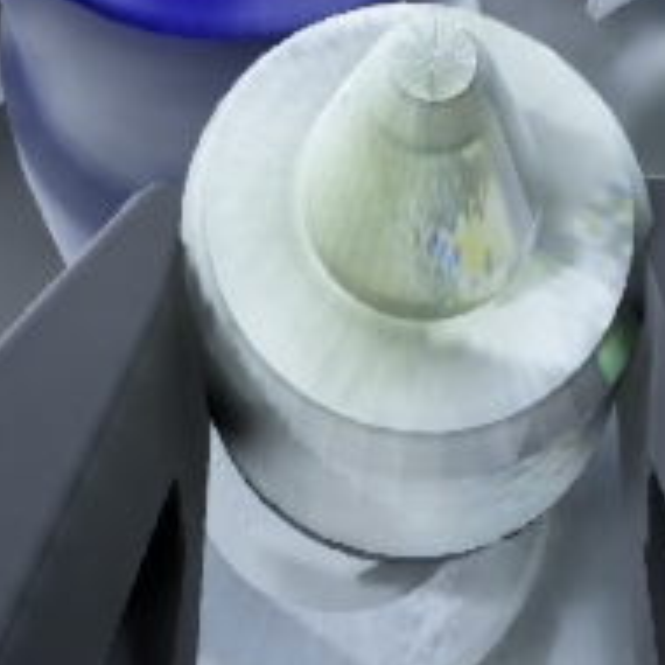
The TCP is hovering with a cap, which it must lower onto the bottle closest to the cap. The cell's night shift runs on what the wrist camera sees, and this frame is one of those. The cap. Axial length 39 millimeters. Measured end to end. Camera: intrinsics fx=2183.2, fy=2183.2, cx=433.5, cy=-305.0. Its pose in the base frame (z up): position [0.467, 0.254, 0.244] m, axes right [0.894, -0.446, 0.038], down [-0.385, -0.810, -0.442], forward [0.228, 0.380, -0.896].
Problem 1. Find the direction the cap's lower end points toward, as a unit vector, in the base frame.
[-0.04, -0.12, -0.99]

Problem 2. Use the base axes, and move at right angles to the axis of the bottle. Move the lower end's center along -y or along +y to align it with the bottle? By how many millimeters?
+y, 2.5 mm

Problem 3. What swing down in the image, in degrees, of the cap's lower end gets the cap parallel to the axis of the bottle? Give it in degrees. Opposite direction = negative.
-7

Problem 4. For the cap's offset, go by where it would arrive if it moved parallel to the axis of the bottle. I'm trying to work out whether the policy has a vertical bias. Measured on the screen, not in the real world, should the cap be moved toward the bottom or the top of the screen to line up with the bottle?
Top

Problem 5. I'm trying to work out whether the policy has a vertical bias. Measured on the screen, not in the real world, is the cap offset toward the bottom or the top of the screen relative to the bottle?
Bottom

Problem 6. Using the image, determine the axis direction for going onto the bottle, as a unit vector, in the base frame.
[0.00, 0.00, -1.00]

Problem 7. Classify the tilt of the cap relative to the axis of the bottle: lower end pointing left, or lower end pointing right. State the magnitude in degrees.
right, 1°

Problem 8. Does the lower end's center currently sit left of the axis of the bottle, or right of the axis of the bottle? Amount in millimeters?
right, 3.7 mm

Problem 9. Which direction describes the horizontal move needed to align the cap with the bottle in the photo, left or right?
Left
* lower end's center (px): x=404, y=348
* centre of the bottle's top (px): x=338, y=413
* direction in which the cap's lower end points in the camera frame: [-0.02, 0.55, 0.83]

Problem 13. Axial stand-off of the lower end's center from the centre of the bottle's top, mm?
Unclear when looking along the axis: about 27 to 44 mm. A look from the side would settle it.
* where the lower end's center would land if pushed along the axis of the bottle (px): x=392, y=427
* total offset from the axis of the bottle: 3.8 mm
